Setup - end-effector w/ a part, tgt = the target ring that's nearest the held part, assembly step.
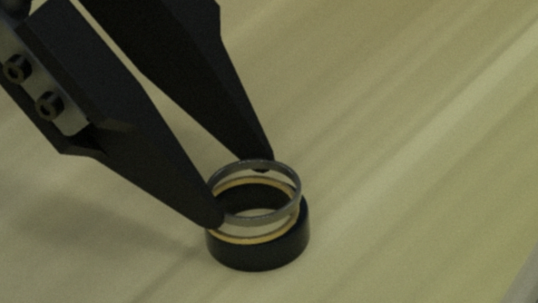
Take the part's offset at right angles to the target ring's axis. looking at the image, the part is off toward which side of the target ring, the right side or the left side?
the right side

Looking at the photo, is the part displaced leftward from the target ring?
No

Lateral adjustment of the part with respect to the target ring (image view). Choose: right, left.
Left
